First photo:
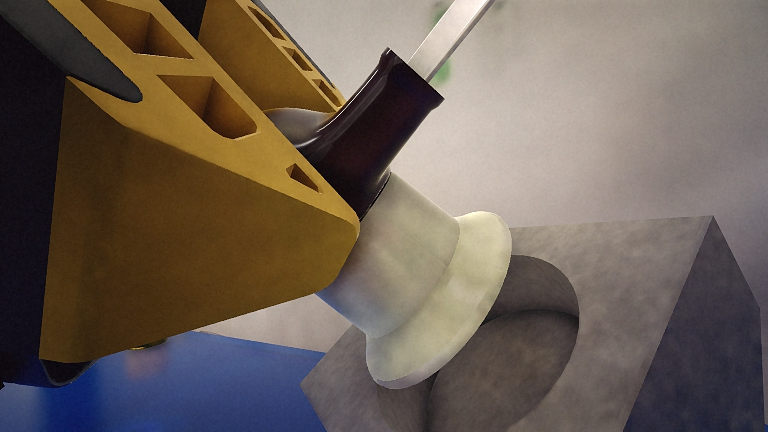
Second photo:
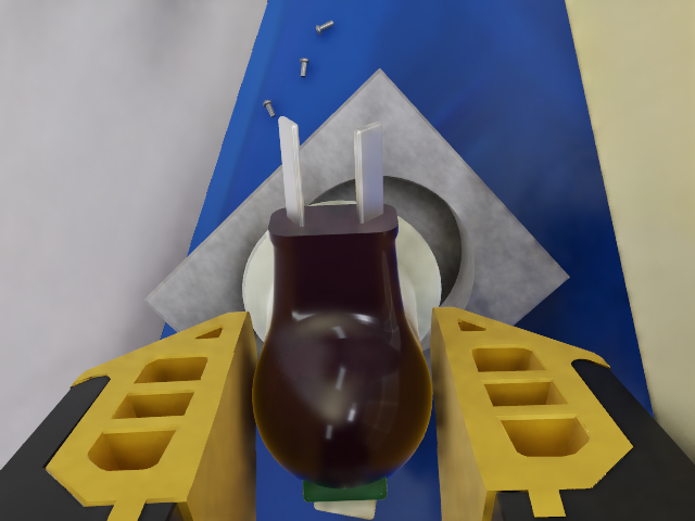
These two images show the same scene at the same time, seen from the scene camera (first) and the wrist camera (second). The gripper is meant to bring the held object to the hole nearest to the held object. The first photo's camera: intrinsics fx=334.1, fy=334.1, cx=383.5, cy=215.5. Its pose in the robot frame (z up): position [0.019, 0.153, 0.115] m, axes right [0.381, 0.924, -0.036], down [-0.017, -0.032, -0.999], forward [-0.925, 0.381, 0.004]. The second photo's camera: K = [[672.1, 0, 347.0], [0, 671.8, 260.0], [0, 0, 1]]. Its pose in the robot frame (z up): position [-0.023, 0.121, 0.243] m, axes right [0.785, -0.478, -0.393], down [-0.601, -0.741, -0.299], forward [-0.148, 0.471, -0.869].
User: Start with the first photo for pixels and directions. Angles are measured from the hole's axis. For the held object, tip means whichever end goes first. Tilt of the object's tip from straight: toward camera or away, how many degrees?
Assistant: Toward, 4°

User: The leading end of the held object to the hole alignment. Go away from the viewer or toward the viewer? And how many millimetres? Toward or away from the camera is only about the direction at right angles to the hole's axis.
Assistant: 9.8 mm toward

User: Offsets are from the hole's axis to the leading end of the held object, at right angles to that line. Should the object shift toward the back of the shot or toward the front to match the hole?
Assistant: Toward the front

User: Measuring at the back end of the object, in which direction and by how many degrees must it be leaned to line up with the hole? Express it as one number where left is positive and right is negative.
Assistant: -12°
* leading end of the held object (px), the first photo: (434, 293)
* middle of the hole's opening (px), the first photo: (463, 331)
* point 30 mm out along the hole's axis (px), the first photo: (381, 233)
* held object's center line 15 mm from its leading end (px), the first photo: (388, 257)
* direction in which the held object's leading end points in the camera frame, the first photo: [0.77, 0.62, 0.17]
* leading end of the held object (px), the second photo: (342, 290)
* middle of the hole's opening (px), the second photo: (378, 272)
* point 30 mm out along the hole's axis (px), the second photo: (384, 307)
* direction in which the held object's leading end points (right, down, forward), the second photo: [-0.01, -0.44, 0.90]
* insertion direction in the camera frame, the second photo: [0.00, -0.24, 0.97]
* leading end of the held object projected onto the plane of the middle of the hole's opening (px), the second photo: (342, 283)
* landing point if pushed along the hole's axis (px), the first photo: (449, 311)
